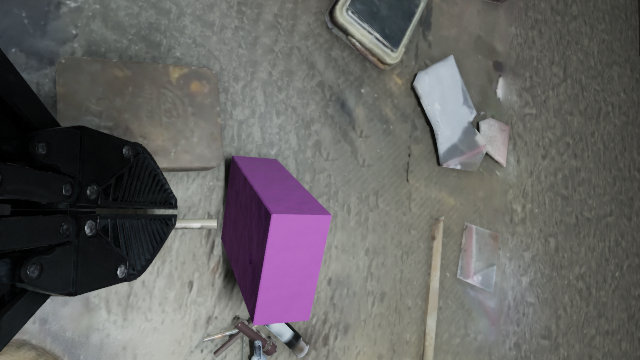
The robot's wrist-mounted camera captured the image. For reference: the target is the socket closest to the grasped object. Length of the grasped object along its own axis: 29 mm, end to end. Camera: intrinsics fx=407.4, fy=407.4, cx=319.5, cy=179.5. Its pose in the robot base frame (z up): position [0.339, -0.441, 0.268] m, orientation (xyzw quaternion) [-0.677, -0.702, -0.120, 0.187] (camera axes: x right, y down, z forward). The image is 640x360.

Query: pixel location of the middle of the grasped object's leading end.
(216, 224)
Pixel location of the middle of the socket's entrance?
(250, 258)
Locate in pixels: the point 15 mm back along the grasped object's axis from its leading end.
(183, 224)
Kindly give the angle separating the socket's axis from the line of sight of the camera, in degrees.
74 degrees
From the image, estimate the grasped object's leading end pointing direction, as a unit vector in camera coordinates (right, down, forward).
[0.97, 0.02, 0.24]
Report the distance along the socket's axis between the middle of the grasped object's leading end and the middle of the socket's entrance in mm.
16.6 mm
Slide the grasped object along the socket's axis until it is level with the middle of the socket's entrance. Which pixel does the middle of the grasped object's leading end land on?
(250, 224)
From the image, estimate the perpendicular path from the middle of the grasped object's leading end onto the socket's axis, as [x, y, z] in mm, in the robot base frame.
[16.6, 0.0, 1.5]
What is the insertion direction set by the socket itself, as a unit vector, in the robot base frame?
[0.00, 1.00, 0.00]
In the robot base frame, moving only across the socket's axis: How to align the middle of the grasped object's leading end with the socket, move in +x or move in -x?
+x
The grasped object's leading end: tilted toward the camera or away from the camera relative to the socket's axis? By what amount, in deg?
toward, 12 degrees
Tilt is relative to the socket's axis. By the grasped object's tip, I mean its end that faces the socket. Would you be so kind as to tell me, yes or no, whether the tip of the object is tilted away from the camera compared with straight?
No
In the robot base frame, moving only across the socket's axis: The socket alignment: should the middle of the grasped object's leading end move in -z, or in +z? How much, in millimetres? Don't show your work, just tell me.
+z, 1.5 mm
